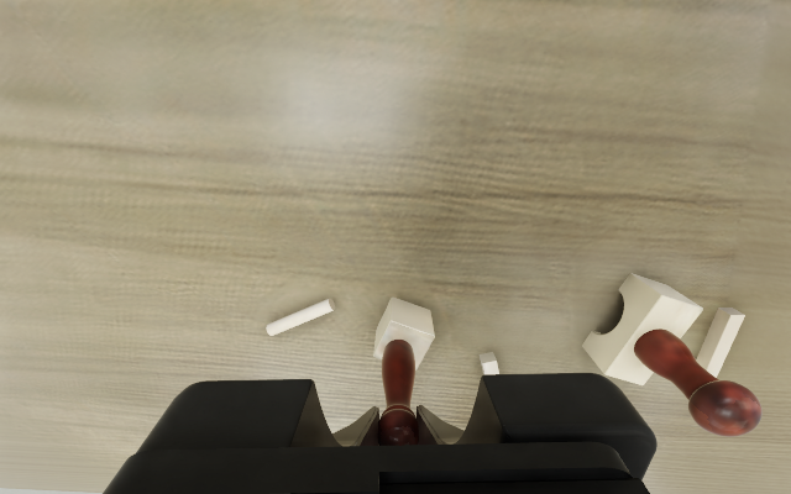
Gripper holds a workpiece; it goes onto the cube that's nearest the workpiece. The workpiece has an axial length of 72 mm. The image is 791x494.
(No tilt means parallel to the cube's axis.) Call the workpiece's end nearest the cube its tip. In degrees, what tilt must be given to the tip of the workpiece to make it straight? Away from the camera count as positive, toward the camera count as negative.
-9°
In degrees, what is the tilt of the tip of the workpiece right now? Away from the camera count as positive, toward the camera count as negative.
+9°
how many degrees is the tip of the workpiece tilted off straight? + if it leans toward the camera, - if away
-9°
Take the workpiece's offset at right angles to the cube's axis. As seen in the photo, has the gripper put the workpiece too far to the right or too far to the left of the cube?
It has put it too far to the left.
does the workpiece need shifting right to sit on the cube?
yes
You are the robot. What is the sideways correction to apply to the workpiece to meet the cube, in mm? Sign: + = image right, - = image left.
+3.3 mm
